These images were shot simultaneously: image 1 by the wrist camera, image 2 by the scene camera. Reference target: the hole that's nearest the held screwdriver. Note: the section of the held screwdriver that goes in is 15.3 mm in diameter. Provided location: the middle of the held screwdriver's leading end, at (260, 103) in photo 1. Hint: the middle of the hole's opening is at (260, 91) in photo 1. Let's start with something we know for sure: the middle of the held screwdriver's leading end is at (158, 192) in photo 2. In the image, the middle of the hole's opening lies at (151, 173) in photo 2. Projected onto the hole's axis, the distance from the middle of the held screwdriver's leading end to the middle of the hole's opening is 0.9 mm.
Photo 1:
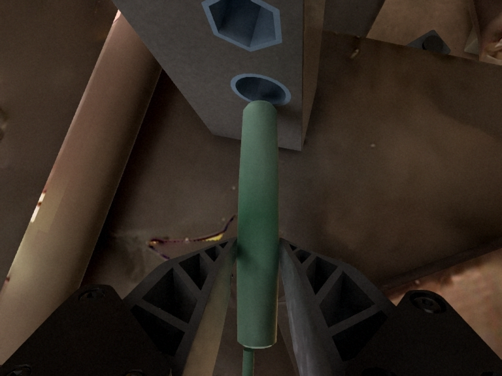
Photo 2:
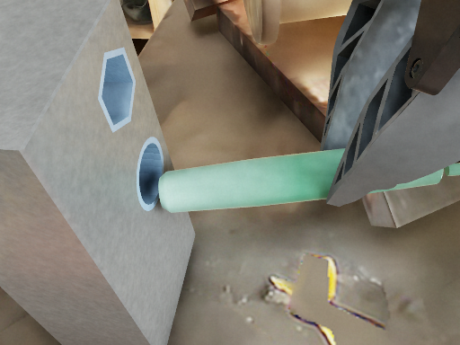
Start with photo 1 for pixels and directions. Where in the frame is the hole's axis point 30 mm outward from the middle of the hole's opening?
(241, 164)

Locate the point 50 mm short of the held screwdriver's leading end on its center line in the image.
(257, 224)

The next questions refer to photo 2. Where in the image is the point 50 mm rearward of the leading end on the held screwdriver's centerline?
(307, 178)

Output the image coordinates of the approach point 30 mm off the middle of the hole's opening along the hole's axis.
(241, 179)

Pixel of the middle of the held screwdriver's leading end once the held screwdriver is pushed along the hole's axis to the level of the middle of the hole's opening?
(156, 192)

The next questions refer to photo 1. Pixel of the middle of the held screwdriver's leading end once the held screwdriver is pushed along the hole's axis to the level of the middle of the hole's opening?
(260, 102)

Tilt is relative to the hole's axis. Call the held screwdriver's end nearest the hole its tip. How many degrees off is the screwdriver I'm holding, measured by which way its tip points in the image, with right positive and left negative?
-13°

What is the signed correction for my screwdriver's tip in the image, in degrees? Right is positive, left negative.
13°

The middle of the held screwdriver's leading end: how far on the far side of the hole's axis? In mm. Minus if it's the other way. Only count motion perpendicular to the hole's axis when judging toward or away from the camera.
8.8

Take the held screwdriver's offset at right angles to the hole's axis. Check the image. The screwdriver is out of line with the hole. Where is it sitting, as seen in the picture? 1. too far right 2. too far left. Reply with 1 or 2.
1

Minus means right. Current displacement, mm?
-1.1 mm

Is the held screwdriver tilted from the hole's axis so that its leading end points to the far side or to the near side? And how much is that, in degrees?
far side, 2°

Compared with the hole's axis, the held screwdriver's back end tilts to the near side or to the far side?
near side

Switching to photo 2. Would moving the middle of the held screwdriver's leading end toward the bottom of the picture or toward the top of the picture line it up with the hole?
up

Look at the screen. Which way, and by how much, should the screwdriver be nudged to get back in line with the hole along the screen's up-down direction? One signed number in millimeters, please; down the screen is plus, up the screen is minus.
-6.1 mm
